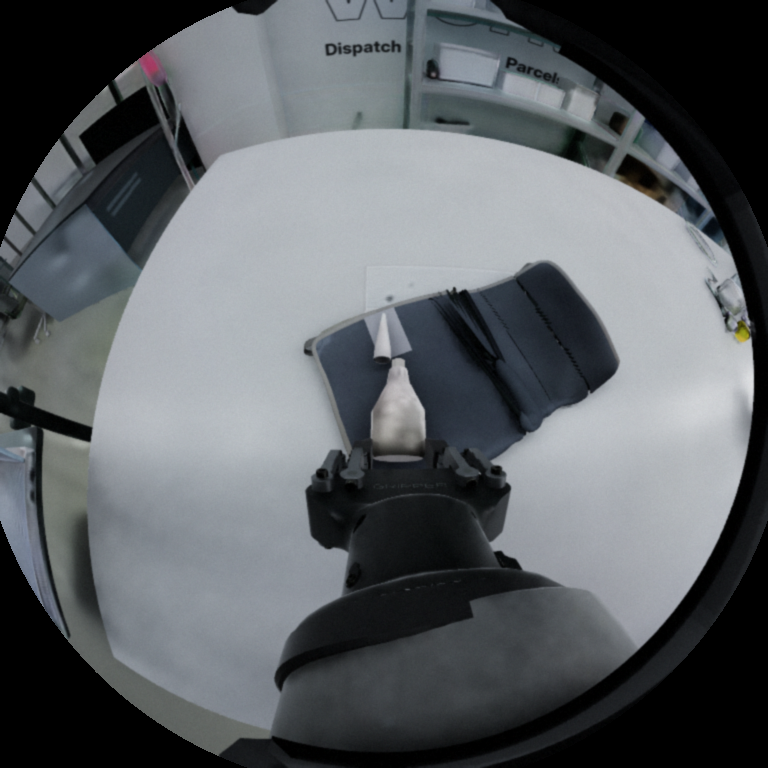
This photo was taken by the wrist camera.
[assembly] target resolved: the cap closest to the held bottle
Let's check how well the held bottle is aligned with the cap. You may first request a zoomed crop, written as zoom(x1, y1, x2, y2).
zoom(340, 320, 440, 420)
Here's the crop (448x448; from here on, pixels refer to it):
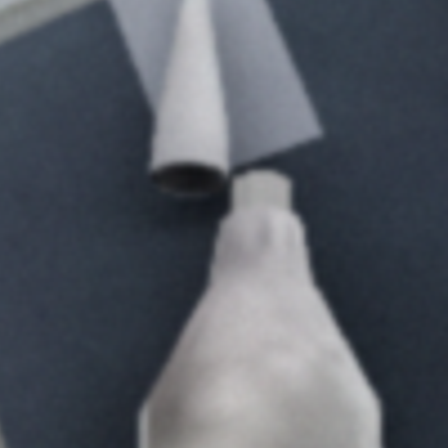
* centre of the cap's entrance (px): x=189, y=178
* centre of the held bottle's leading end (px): x=260, y=184
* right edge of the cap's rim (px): x=222, y=179
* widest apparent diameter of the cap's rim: 66 px
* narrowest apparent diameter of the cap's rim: 30 px
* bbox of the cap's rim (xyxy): [156, 163, 222, 193]
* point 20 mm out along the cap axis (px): x=186, y=270
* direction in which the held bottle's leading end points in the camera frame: [0.02, -0.92, 0.39]
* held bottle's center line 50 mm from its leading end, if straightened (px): x=258, y=430
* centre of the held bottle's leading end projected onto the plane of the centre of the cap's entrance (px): x=261, y=170

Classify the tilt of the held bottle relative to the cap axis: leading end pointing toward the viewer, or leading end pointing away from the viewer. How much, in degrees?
away, 1°

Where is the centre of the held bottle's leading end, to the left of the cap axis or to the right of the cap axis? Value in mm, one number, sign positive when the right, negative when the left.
14

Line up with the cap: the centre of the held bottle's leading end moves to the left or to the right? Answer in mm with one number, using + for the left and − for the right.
14
